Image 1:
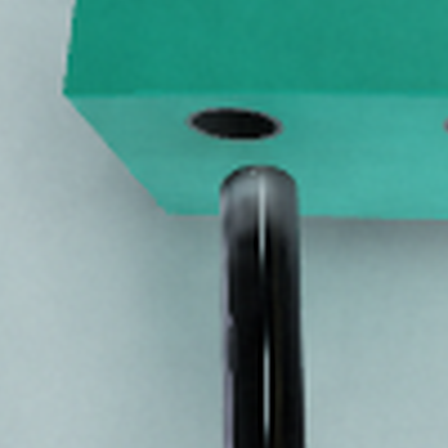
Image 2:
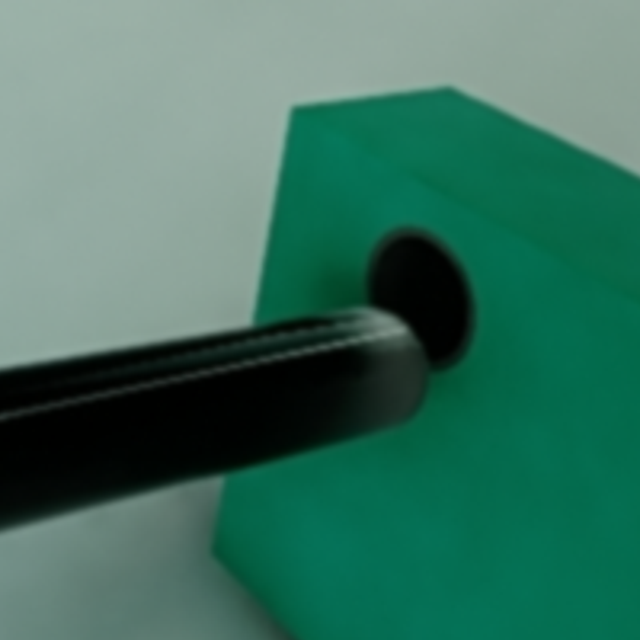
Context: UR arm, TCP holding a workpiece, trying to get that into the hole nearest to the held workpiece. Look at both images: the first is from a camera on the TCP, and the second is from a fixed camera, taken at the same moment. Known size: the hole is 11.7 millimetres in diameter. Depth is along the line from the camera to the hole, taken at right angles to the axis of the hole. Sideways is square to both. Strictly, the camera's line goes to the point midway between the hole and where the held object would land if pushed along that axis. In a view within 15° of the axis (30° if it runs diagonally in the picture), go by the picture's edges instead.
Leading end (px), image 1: [258, 177]
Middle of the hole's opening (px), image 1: [234, 124]
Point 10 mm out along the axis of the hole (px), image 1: [229, 193]
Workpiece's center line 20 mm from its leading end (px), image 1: [261, 310]
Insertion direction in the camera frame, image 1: [0.08, -0.98, 0.19]
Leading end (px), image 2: [386, 365]
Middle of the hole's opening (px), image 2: [418, 298]
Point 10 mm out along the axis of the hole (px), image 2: [343, 316]
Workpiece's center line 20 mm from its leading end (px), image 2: [246, 396]
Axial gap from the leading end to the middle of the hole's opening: 6 mm
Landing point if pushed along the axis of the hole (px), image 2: [434, 352]
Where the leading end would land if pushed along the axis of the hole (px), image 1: [261, 135]
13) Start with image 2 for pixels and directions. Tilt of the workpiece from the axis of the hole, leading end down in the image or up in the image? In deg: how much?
2 degrees down
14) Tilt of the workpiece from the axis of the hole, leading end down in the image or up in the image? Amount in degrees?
2 degrees down
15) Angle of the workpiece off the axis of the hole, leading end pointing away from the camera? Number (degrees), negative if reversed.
10
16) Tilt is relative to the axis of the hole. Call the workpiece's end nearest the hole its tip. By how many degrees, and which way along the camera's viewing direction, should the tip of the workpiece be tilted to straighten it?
10° toward the camera
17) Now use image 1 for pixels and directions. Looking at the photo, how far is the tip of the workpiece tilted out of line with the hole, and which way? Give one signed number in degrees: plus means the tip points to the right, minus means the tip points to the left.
-5°
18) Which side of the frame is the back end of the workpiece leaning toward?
Right
